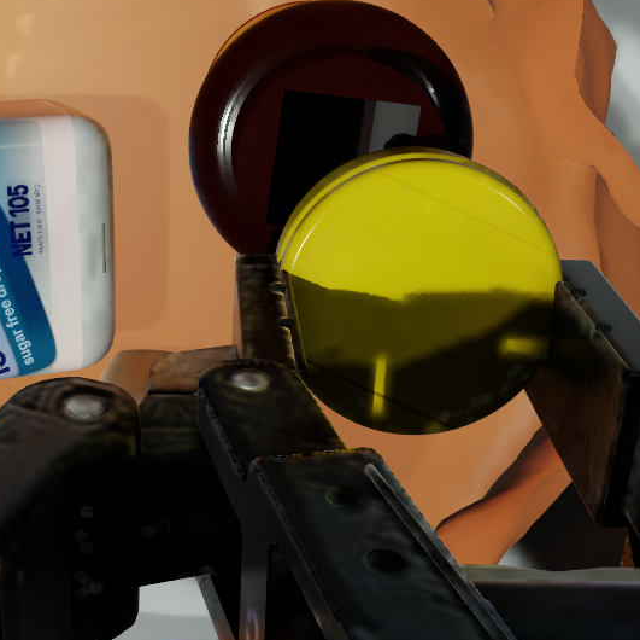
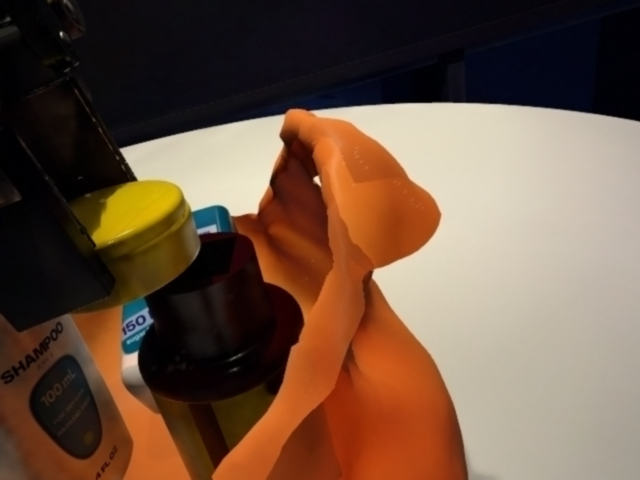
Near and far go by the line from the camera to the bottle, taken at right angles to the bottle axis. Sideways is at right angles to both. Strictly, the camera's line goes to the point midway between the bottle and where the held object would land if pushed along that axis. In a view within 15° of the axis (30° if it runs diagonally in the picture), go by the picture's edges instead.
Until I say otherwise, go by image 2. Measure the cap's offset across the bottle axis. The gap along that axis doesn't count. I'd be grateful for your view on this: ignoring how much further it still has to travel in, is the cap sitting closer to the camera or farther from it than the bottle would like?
closer
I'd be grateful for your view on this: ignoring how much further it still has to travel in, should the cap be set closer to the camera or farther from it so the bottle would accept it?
farther
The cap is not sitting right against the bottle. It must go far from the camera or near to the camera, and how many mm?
Far from the camera, by 4.8 mm.
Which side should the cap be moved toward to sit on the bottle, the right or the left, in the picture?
right
